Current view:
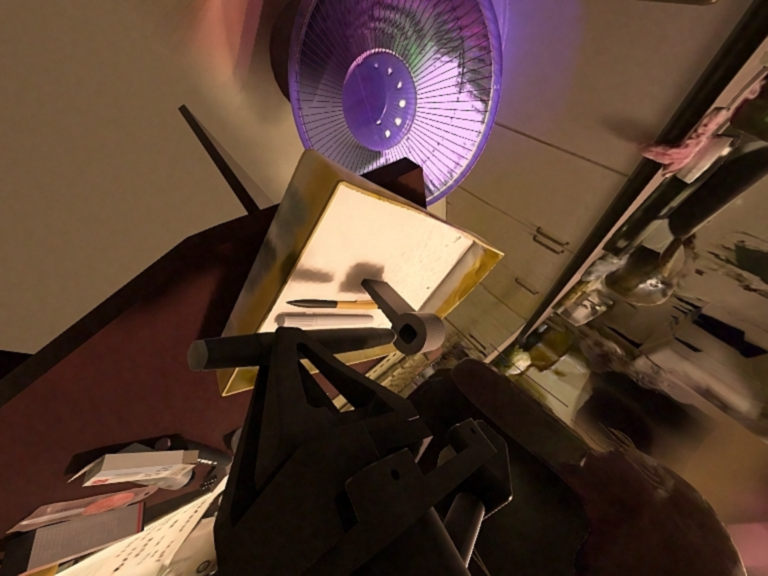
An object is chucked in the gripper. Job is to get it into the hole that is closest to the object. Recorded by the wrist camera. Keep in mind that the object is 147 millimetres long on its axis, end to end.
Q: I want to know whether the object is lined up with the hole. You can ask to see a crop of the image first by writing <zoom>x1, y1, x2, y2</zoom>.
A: <zoom>350, 260, 450, 360</zoom>
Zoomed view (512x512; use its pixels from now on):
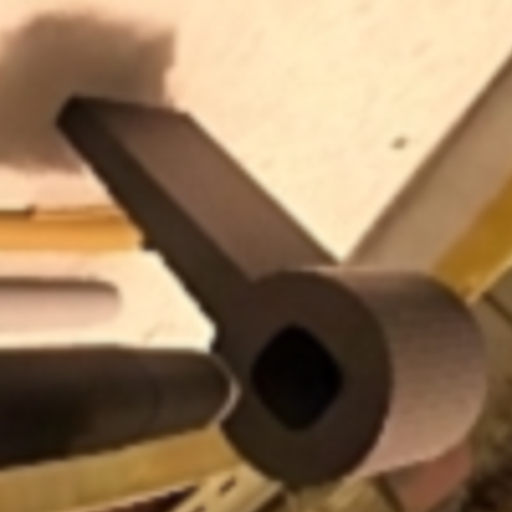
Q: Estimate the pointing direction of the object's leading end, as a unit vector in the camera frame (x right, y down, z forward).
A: [0.59, 0.09, 0.80]
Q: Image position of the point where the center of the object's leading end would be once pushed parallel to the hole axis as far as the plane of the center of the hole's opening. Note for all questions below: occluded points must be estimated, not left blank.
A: (266, 380)
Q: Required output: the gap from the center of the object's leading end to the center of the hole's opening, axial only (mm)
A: 18 mm
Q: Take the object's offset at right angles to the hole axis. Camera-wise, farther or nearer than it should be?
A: Farther
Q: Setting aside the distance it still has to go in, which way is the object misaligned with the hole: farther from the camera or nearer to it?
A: Farther
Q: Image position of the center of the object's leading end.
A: (209, 388)
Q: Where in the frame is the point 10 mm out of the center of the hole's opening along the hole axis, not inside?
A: (265, 381)
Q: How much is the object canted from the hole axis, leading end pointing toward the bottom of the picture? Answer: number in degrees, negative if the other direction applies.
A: 1.2
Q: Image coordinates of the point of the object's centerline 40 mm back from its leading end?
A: (54, 403)
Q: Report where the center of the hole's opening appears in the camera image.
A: (295, 377)
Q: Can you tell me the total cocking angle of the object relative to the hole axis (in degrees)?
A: 1.2 deg
